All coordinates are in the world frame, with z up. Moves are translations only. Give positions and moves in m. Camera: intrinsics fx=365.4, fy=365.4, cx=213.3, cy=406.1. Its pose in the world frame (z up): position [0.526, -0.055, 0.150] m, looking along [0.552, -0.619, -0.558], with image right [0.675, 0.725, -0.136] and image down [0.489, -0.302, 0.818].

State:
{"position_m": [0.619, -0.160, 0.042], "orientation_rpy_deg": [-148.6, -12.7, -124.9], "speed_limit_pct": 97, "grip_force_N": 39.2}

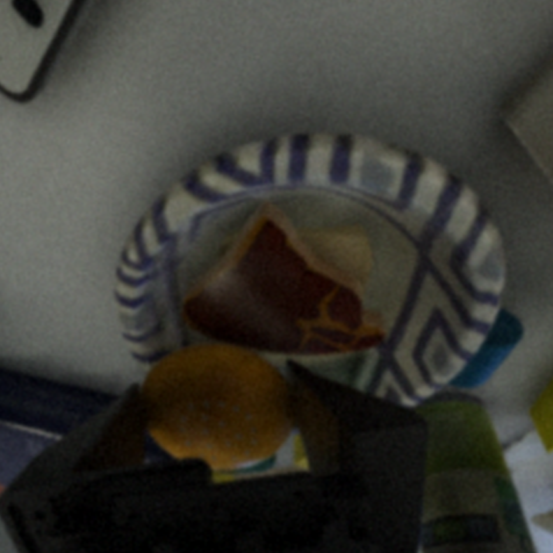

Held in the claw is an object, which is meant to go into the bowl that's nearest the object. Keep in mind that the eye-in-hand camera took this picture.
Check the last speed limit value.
97%
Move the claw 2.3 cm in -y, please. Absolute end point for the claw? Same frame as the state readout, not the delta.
[0.619, -0.183, 0.042]
